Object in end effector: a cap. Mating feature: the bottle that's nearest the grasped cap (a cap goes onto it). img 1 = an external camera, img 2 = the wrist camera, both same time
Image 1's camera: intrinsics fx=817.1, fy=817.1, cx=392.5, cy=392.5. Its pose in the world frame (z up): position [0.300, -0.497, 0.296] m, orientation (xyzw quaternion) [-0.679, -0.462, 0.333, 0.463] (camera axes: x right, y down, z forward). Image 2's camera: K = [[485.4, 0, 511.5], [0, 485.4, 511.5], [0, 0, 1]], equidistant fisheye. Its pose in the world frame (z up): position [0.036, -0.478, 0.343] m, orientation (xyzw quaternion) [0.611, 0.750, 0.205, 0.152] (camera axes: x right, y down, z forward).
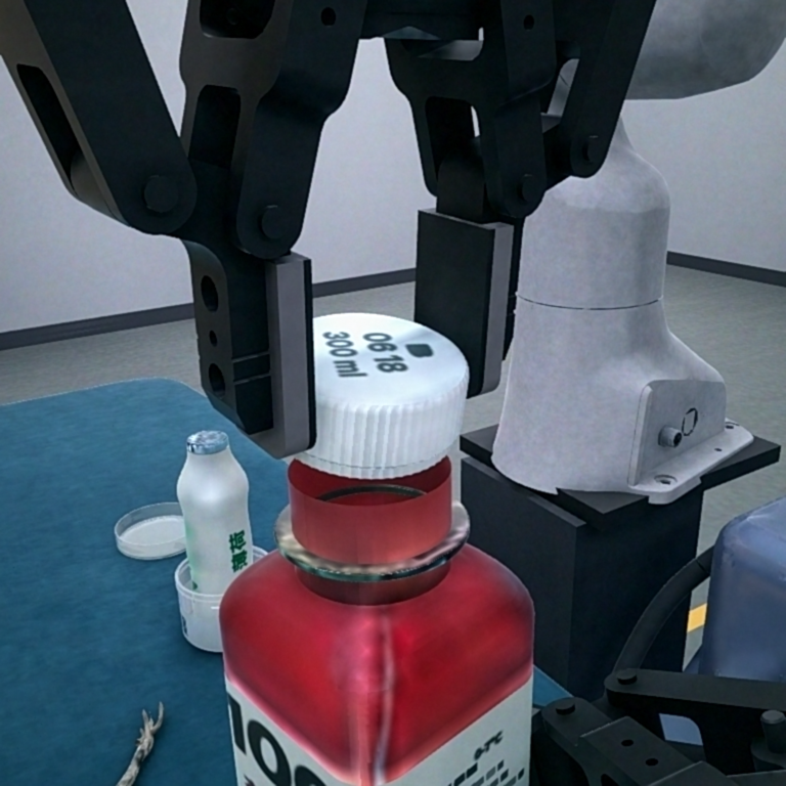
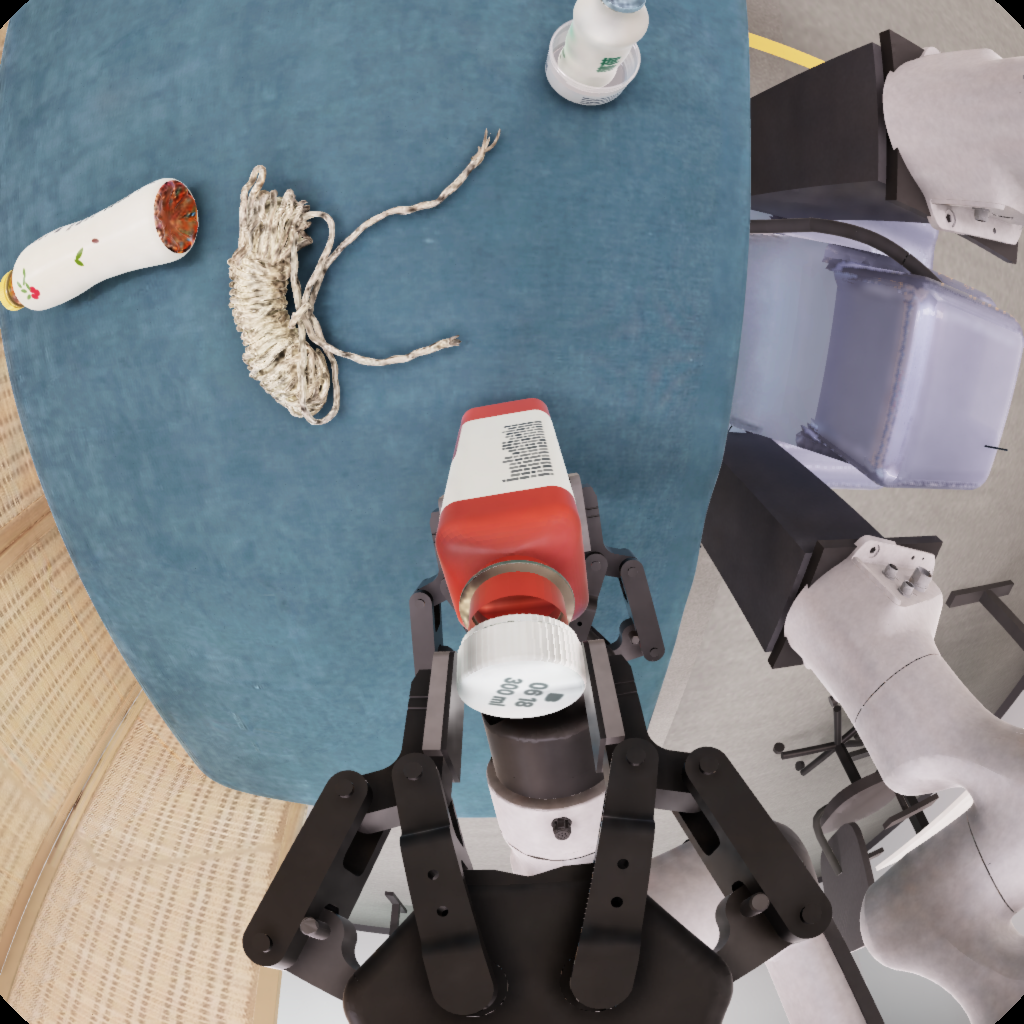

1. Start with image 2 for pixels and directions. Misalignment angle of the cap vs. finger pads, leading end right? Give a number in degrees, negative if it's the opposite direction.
0

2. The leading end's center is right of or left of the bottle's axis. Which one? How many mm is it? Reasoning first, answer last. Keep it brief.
Leading end at [519, 647], bottle at [517, 609]
Gap along the axis ≈ 21.8 mm
Pushed straight on, it lands at [517, 605]
Its miss has a component of 0.5 px right
Scale that way ≈ 2.73 px/mm
Offset = 0.5 / 2.73 = 0.2 mm
Answer: right, 0.2 mm

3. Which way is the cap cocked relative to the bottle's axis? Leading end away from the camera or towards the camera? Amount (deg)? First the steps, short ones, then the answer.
Leading end at [519, 647]
10 mm back along its center line: [521, 673]
If it were straight, that would be at [520, 670]
The difference has a component of 4.3 px away from the camera
At about 2.06 px/mm, that's 4.3 / 2.06 = 2.1 mm
Its back end leans asin(2.1 / 10) = 12° that way, so its leading end points towards the camera
Answer: towards, 12 degrees

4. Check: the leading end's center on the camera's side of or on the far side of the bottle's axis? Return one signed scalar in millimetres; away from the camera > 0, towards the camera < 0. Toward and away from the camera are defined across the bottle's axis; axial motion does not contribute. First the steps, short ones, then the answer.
Image 2: leading end at [519, 647], bottle at [517, 609]
Image 1: leading end at [363, 425], bottle at [371, 520]
Let g be the gap along the axis, d the offset away from image 2's camera, and s the offset to the right in image 2
s ≈ 0.2 mm
In image 2 it looks 12.7 mm out along the axis: 0.66 g + 0.75 d = 12.7
In image 1 it looks 19.9 mm out along the axis: 0.87 g - 0.41 d + 0.26 s = 19.9
Solving: g = 21.8 mm, d = -2.2 mm
Answer: -2.2
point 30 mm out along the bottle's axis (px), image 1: [366, 392]
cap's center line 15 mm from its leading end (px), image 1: [369, 363]
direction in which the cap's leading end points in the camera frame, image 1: [-0.10, 0.86, 0.50]
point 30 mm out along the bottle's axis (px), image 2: [520, 670]
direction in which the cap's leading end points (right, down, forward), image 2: [-0.04, -0.66, 0.75]
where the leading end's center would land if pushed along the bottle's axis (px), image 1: [367, 516]
